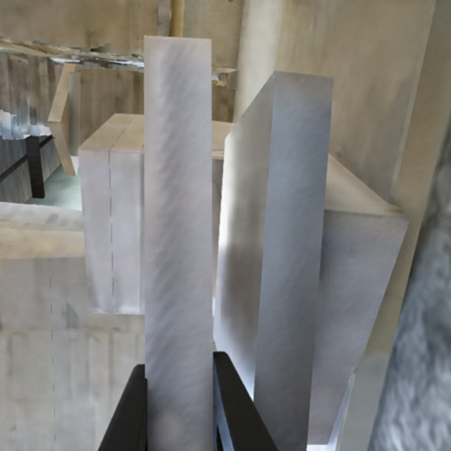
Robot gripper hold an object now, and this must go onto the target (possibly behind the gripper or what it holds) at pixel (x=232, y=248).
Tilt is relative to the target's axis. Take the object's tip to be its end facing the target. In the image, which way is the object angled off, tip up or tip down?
Tip up
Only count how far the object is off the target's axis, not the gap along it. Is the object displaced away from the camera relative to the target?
No
